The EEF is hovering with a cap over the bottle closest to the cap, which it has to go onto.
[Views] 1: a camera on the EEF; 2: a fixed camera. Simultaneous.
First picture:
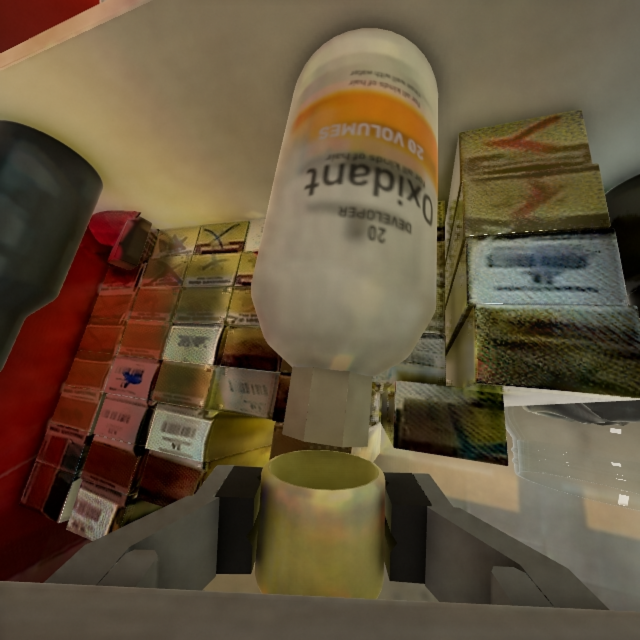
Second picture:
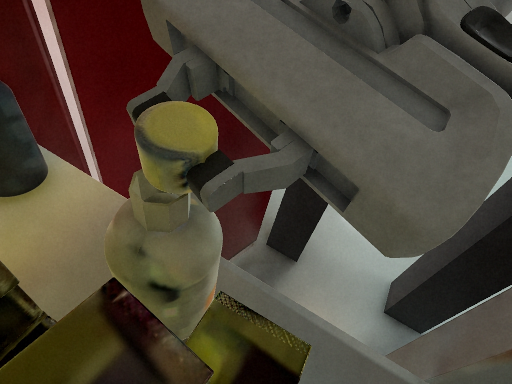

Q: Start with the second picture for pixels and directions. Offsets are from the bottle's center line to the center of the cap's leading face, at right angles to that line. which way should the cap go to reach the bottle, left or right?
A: left

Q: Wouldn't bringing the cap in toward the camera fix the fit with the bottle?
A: Yes

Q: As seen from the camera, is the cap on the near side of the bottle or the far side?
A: far

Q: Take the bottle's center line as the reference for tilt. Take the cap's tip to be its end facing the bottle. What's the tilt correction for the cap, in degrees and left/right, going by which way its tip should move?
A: 2° left

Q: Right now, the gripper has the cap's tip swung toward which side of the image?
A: Right

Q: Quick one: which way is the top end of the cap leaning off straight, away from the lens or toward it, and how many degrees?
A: Toward the lens, 7°

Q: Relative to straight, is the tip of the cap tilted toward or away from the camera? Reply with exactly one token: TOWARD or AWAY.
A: AWAY

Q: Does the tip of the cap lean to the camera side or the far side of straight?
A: It leans to the far side, by 7°.
